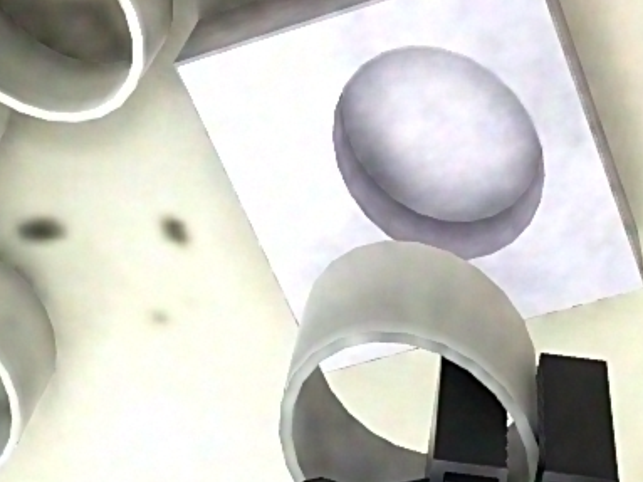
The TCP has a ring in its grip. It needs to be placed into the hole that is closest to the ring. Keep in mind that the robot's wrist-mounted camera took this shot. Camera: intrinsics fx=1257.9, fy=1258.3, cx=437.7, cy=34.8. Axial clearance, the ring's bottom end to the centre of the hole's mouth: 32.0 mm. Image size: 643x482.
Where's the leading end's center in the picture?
(420, 355)
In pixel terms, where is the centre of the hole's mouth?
(438, 156)
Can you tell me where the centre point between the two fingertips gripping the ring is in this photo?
(515, 393)
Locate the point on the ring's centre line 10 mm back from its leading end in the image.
(415, 409)
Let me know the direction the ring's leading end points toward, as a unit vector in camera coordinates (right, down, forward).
[0.04, -0.39, 0.92]
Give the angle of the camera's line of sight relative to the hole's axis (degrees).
28.6
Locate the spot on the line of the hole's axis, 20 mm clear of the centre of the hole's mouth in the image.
(431, 230)
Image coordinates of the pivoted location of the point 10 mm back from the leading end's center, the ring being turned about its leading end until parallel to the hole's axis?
(415, 409)
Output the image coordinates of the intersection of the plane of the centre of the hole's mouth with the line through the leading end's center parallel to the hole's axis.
(433, 219)
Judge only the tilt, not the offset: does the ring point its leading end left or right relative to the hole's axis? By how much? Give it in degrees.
0.2° left
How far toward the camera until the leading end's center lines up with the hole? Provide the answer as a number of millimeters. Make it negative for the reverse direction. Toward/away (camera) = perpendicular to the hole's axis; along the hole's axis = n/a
10.5
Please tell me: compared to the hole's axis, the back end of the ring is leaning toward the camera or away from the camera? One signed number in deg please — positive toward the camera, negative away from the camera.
-0.3
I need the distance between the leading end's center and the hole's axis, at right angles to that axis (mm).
10.5
